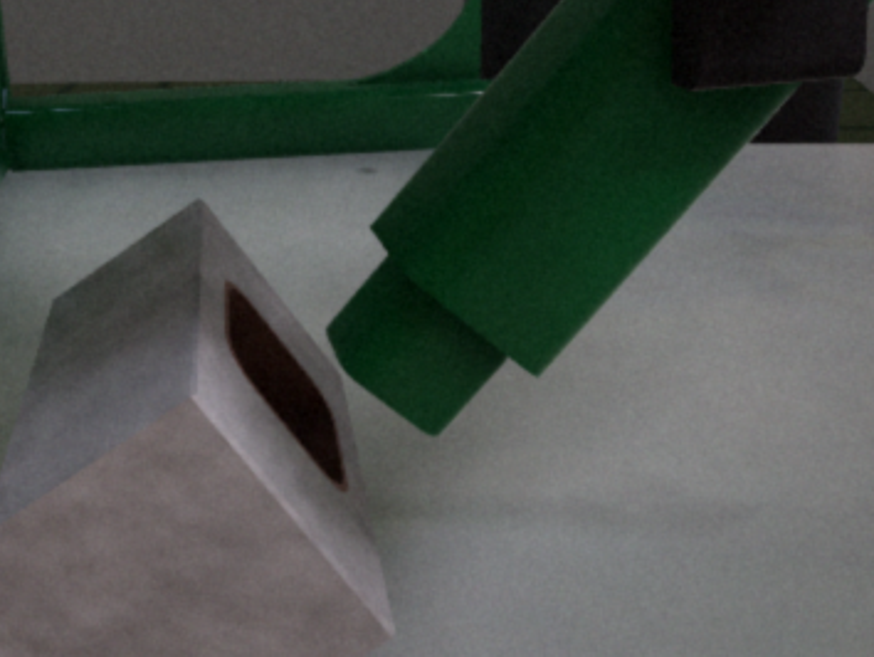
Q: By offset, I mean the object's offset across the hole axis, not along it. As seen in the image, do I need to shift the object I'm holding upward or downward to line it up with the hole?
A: upward
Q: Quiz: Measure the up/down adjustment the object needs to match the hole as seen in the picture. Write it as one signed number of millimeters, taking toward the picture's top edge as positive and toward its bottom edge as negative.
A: +6.9 mm
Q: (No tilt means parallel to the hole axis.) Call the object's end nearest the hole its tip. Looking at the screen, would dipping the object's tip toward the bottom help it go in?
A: No
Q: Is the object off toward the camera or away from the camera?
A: toward the camera
